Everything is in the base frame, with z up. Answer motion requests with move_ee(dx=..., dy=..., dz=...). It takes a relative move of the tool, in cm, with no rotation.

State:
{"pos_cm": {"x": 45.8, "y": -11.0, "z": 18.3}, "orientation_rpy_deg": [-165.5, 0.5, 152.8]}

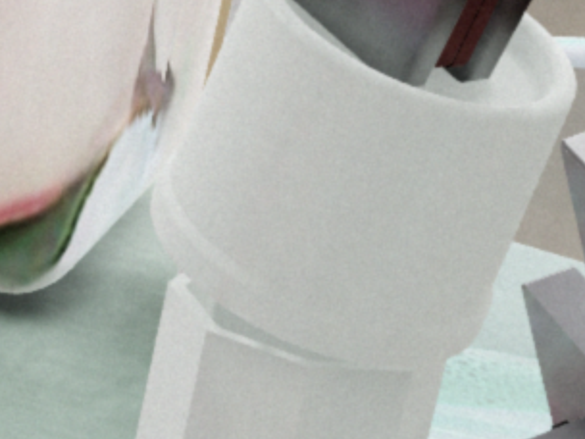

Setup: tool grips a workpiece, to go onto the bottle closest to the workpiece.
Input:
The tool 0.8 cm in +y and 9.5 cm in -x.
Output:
move_ee(dx=-9.5, dy=0.8, dz=0.0)
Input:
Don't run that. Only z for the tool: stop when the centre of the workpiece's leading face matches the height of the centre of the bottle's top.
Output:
move_ee(dx=0.0, dy=0.0, dz=-0.5)
